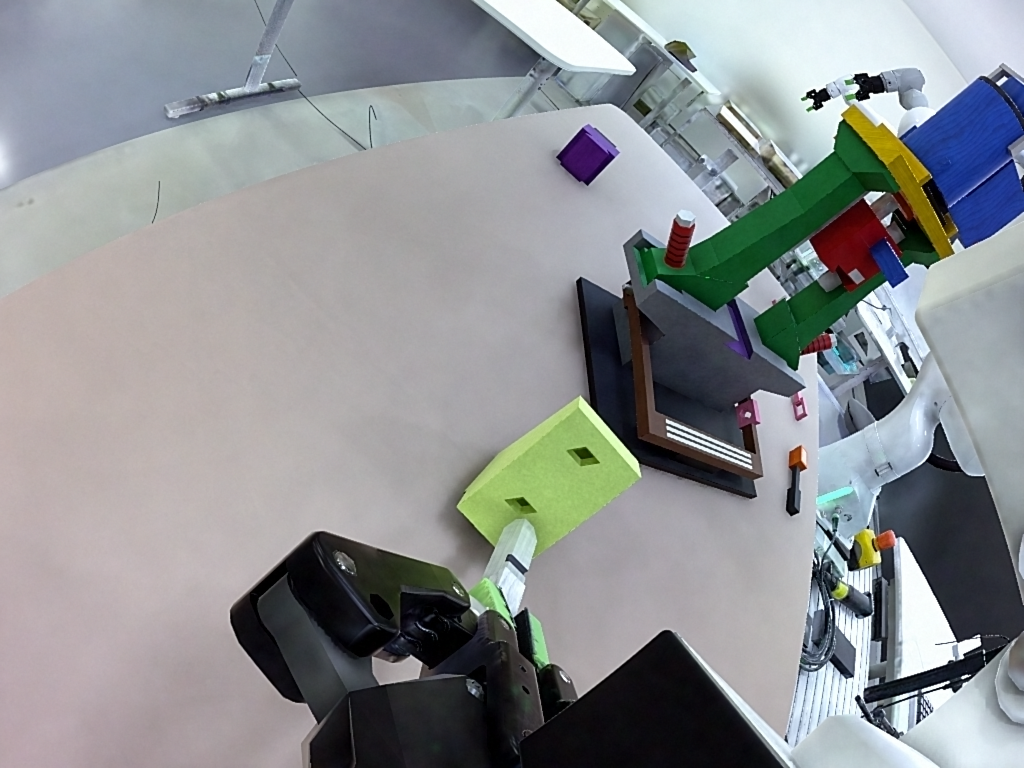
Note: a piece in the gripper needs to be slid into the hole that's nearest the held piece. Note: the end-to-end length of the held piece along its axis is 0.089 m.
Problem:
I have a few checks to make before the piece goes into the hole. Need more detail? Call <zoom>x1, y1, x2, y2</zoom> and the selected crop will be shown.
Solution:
<zoom>460, 460, 580, 580</zoom>
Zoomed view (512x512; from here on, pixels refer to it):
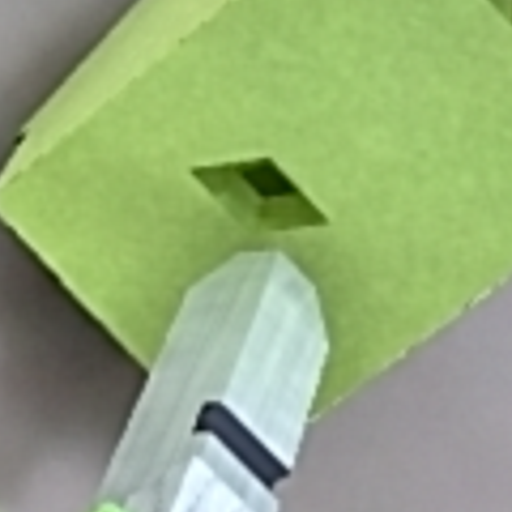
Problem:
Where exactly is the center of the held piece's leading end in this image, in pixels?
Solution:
(276,270)
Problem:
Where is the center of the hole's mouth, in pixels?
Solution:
(259,196)
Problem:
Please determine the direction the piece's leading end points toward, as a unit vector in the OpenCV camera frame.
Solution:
[0.19, -0.22, 0.96]
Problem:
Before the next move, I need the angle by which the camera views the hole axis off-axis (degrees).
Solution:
25 degrees
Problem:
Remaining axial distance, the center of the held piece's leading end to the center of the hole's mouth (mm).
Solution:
5.7 mm
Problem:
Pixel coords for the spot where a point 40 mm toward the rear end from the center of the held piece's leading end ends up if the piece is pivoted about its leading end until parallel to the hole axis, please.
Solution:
(223,438)
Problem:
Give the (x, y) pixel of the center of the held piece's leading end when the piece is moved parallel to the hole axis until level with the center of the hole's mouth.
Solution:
(283,249)
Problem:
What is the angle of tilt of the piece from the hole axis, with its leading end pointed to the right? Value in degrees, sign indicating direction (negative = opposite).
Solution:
1
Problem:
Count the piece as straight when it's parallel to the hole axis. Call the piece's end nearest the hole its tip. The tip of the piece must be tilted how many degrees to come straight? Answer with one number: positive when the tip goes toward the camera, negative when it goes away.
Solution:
-3°
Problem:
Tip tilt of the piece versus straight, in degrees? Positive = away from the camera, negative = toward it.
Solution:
-3°
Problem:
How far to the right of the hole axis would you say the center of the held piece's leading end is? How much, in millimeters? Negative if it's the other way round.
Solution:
4.6
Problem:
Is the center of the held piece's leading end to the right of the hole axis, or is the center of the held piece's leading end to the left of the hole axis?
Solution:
Right
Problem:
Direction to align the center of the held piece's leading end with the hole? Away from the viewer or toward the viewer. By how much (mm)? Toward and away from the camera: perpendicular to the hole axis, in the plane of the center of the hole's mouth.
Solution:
Toward, 5.7 mm
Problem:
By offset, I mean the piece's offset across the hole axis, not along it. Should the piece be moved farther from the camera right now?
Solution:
No
